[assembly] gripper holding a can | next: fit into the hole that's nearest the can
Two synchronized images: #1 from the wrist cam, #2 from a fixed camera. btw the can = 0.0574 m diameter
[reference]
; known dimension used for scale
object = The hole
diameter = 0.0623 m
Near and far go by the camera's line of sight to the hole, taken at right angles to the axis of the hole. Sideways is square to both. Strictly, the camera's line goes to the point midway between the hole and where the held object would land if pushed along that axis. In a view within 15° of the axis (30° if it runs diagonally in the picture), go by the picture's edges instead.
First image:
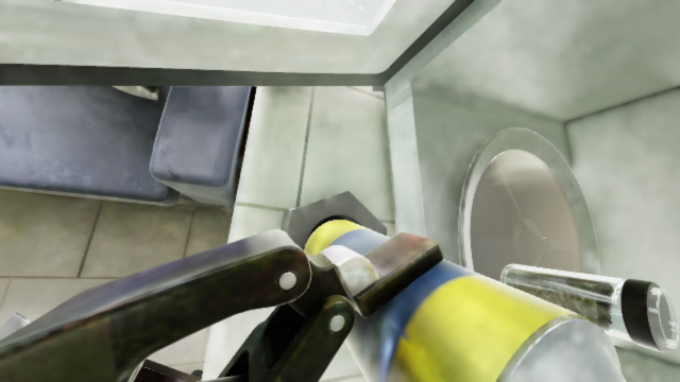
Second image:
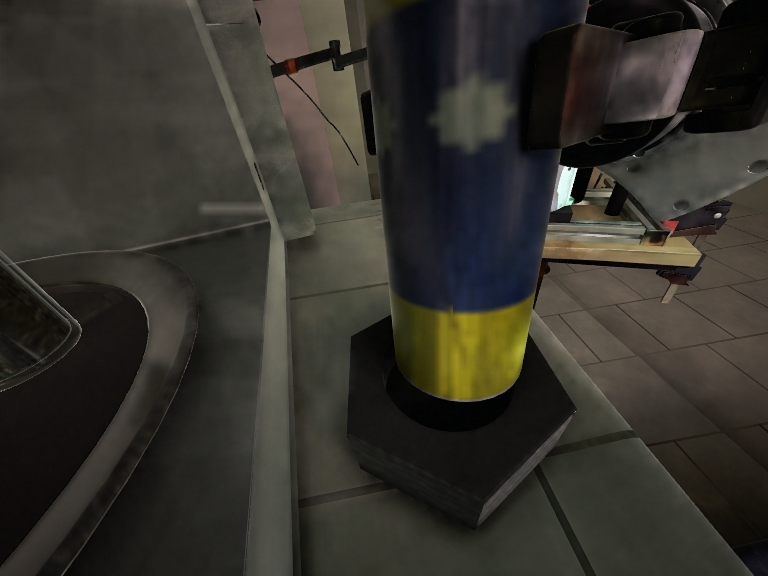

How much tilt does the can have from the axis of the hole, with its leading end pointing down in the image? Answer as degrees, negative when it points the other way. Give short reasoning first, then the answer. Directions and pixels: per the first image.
Leading end at (337, 253)
50 mm back along its center line: (365, 278)
If it were straight, that would be at (369, 263)
The difference has a component of 15.7 px down in the image
At about 1.69 px/mm, that's 15.7 / 1.69 = 9.3 mm
Its tail end leans asin(9.3 / 50) = 11° that way, so its leading end points up in the image
So: -11
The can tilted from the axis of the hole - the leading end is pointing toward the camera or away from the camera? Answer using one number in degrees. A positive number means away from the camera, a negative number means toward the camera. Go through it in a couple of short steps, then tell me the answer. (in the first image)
Leading end at (337, 253)
50 mm back along its center line: (365, 278)
If it were straight, that would be at (369, 263)
The difference has a component of 0.3 px toward the camera
At about 1.38 px/mm, that's 0.3 / 1.38 = 0.2 mm
Its tail end leans asin(0.2 / 50) = 0° that way
So: 0
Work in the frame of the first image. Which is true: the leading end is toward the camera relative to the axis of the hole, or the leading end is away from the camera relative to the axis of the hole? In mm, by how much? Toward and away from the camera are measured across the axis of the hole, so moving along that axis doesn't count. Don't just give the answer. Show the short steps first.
The first image: leading end at (337, 253), hole at (339, 251)
The second image: leading end at (455, 353), hole at (445, 366)
Let g be the gap along the axis, d the offset away from the first image's camera, and s the offset downward in the first image
s ≈ 2.7 mm
In the first image it looks -1.6 mm out along the axis: 0.43 g + 0.9 d - 0.01 s = -1.6
In the second image it looks 6.3 mm out along the axis: 0.59 g - 0.12 d + 0.8 s = 6.3
Solving: g = 6.1 mm, d = -4.6 mm
So: toward, 4.6 mm
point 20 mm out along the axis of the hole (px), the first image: (350, 253)
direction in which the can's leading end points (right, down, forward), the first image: [-0.36, -0.03, 0.93]
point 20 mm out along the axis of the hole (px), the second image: (446, 338)
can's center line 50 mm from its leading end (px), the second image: (458, 255)
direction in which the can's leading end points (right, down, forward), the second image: [0.09, 0.88, 0.46]
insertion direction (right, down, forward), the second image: [0.11, 0.78, 0.62]
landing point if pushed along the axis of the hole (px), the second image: (454, 361)
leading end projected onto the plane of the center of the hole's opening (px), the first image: (334, 252)
